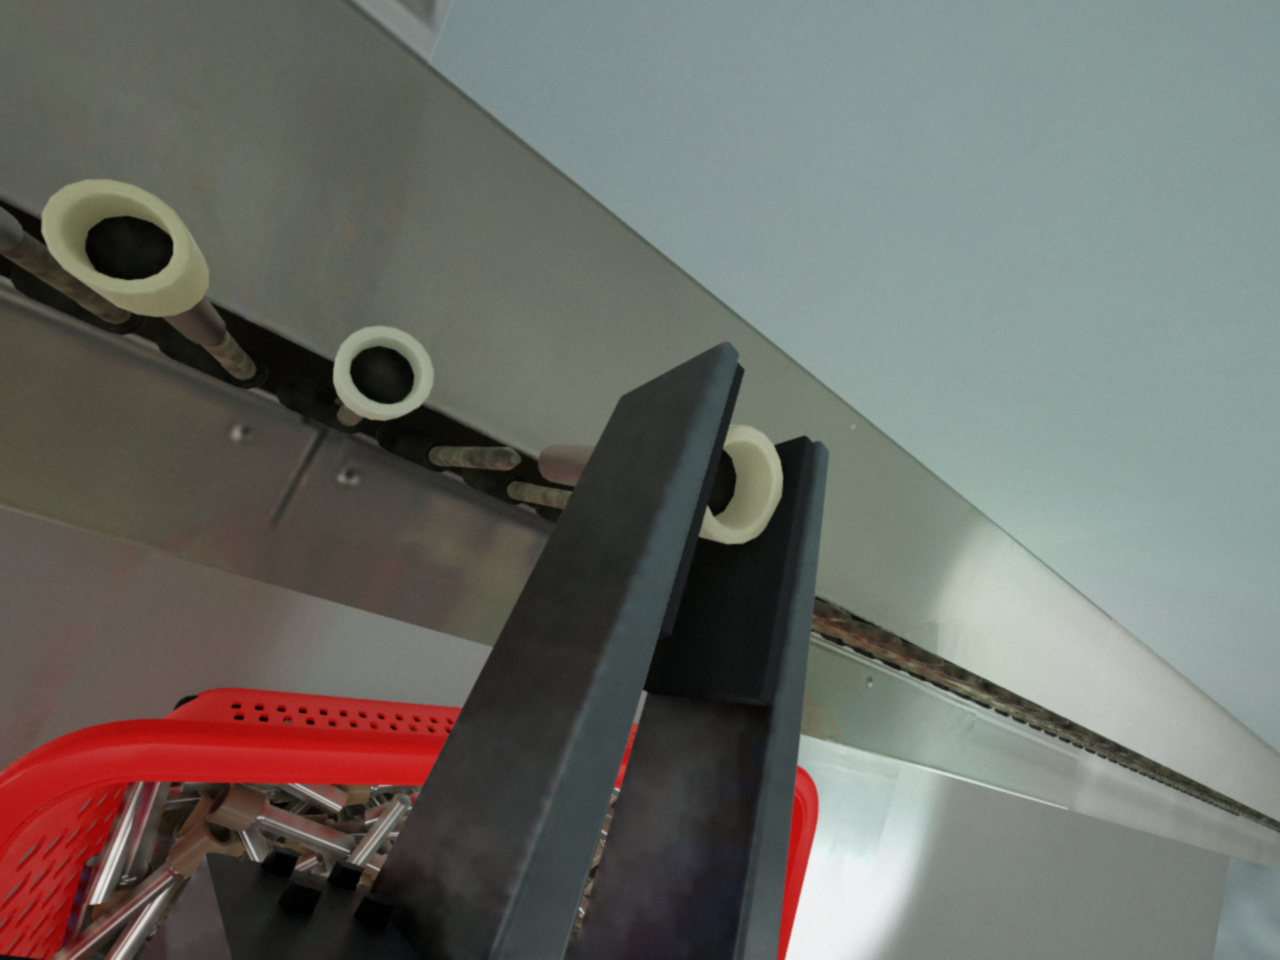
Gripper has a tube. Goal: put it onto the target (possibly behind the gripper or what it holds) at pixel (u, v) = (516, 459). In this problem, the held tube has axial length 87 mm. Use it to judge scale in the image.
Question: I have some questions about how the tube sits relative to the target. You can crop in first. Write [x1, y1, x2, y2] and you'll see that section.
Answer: [490, 390, 620, 520]
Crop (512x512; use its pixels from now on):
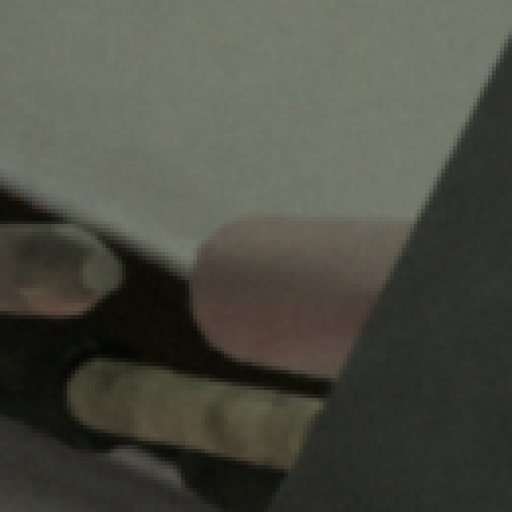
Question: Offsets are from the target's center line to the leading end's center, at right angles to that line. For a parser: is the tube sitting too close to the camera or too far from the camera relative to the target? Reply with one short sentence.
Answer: It is too far from the camera.
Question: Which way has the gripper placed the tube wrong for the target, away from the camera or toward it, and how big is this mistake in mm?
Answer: Away from the camera, 4 mm.
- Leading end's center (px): (260, 289)
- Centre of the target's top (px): (102, 272)
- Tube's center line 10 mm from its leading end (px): (310, 294)
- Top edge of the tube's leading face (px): (264, 212)
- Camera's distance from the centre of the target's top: 19.7 cm
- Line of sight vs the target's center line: 18°
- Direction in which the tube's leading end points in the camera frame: [-0.52, -0.07, 0.85]
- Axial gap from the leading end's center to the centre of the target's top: 29 mm
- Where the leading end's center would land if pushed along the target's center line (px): (141, 282)
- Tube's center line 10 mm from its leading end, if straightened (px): (310, 291)
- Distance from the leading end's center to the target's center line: 4 mm
